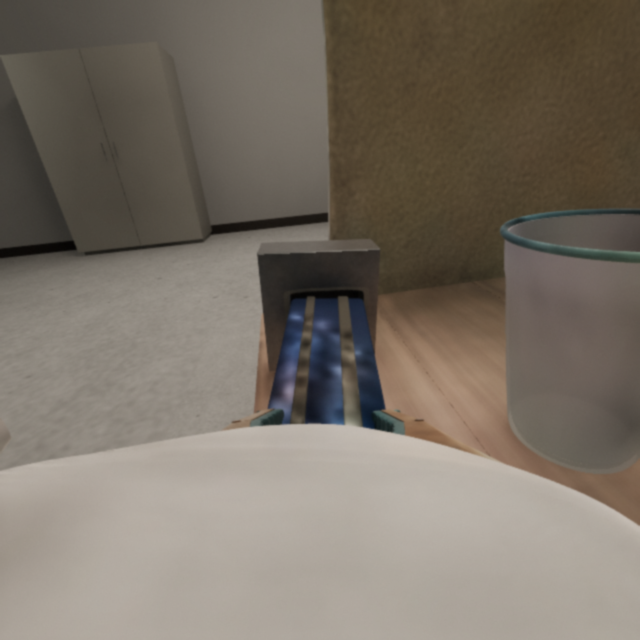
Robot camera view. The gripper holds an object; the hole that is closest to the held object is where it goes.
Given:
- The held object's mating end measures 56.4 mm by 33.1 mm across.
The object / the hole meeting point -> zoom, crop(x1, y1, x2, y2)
crop(230, 260, 470, 500)
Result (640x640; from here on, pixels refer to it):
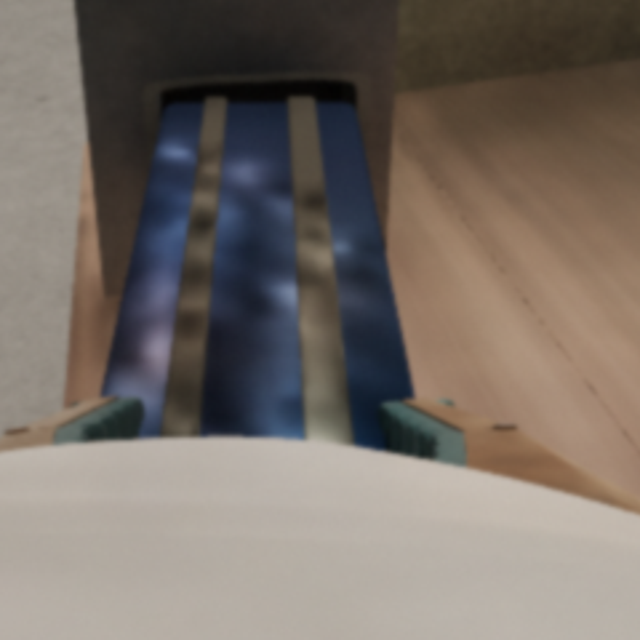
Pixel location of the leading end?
(259, 145)
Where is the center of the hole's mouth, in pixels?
(258, 138)
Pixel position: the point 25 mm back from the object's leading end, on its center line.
(259, 187)
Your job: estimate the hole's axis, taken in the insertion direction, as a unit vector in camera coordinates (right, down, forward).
[-0.07, -0.41, 0.91]
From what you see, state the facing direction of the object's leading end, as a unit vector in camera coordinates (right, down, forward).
[0.02, -0.48, 0.88]
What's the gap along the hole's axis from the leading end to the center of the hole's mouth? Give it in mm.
4.7 mm
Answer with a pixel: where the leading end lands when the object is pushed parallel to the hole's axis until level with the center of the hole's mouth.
(258, 138)
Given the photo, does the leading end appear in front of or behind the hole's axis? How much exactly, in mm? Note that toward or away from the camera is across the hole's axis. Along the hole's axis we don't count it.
0.2 mm behind
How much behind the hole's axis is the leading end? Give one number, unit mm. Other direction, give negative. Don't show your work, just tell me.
0.2
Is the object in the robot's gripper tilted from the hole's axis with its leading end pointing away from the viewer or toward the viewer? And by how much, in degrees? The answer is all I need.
3.2° toward
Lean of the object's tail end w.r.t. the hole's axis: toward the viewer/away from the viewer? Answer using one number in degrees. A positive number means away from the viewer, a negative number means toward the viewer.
3.2
